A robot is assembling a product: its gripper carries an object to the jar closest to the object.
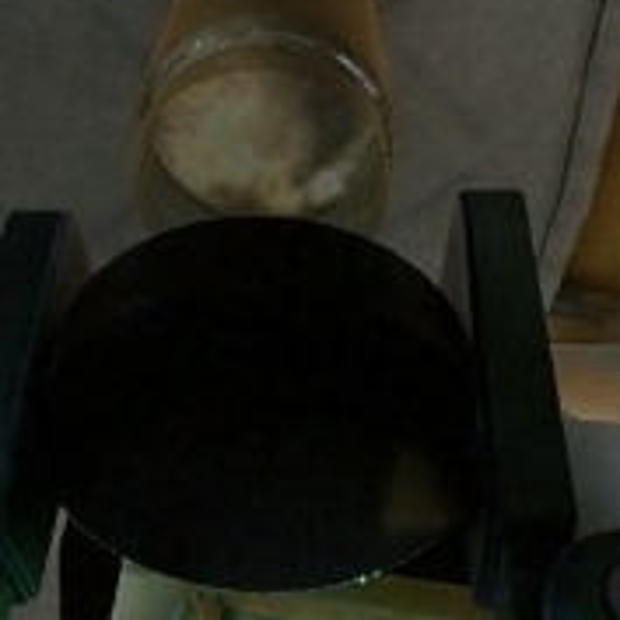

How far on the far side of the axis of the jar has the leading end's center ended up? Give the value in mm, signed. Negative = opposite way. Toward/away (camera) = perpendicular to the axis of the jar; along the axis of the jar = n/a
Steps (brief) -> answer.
Leading end at [263, 381], jar at [260, 190]
Gap along the axis ≈ 35.2 mm
Pushed straight on, it lands at [276, 204]
Its miss has a component of 13.2 px away from the camera
Scale that way ≈ 6.16 px/mm
Offset = 13.2 / 6.16 = 2.1 mm
Answer: 2.1
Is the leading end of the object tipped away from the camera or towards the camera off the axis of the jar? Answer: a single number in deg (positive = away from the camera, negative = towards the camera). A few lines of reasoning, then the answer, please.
If it were straight, the object would be seen about 43° from end-on
It's seen about 46° from end-on
Its back end leans 46 - 43 = 3° away from the camera, so its leading end points towards the camera
Answer: -3
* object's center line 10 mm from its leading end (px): [259, 458]
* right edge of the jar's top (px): [390, 201]
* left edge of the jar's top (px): [130, 178]
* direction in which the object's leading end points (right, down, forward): [0.02, -0.56, 0.83]
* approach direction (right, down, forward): [0.03, -0.52, 0.85]
